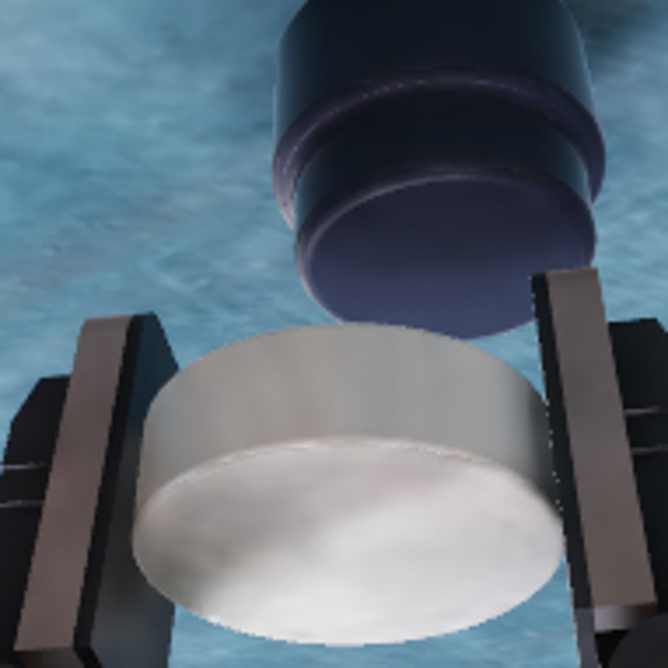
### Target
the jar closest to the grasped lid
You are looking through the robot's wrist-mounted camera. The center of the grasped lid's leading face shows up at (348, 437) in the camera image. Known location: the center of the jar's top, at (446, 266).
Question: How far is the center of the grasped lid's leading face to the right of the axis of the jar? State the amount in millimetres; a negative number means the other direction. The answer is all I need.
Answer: -11
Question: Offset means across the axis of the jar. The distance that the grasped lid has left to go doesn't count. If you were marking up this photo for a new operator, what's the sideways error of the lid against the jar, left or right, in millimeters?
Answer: Left, 11 mm
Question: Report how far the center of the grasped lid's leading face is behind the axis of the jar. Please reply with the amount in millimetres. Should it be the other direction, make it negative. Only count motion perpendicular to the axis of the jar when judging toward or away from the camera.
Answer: -5
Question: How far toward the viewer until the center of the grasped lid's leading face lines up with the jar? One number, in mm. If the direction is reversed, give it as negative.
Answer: -5
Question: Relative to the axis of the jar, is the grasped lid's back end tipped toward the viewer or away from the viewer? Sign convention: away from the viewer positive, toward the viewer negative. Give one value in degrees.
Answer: -1.3
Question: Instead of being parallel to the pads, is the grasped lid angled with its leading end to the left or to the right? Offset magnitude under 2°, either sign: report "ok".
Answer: ok
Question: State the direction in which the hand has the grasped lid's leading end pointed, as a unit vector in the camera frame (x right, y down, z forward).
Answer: [-0.01, -0.71, 0.71]
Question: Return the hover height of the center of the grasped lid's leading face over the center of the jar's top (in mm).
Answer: 24
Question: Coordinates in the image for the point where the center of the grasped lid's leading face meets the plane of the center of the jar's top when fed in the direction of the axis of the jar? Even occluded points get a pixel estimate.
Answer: (343, 243)
